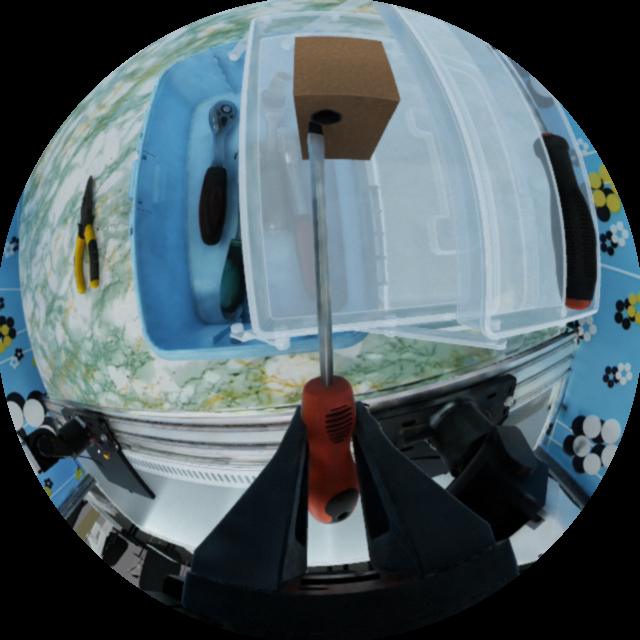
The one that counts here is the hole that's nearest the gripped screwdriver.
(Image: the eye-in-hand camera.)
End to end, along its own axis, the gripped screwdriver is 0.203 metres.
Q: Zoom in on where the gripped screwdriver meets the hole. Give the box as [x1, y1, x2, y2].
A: [260, 80, 360, 180]
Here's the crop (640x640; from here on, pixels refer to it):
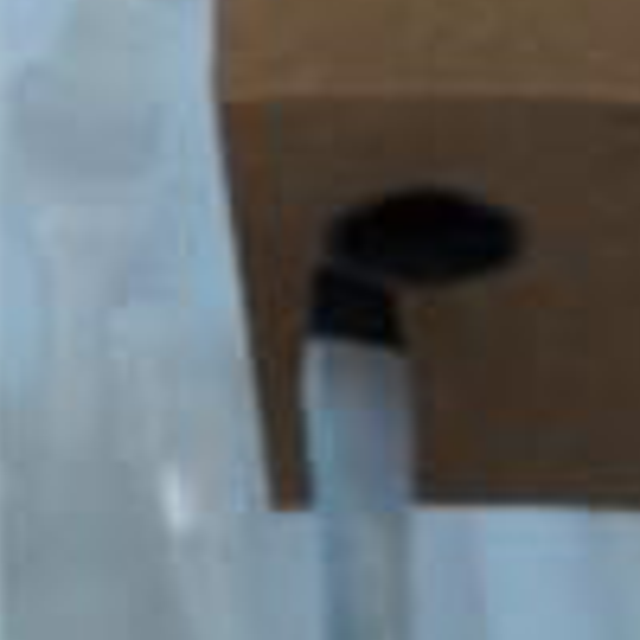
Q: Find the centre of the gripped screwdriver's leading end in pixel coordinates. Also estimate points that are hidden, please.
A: (351, 277)
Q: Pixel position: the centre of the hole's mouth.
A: (426, 242)
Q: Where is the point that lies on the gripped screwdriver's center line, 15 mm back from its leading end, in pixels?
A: (361, 473)
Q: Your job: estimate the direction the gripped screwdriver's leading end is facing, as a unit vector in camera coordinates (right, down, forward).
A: [-0.04, -0.97, -0.23]
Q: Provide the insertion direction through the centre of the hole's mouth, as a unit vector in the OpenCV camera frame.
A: [-0.04, -0.98, -0.22]
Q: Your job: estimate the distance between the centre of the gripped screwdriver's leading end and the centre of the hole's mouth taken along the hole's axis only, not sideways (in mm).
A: 2.7
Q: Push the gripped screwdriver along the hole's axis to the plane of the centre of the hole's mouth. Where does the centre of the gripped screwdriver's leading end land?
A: (350, 246)
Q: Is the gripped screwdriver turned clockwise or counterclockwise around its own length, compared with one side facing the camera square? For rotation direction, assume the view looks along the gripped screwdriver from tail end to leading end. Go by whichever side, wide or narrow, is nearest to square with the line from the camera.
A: clockwise
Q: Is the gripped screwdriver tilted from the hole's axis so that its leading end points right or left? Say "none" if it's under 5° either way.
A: none
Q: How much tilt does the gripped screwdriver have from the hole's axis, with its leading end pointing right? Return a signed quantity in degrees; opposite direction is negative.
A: -0.5
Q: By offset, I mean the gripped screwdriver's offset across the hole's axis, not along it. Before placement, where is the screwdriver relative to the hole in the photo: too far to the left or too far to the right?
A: It's too far to the left.
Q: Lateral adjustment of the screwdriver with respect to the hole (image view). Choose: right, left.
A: Right
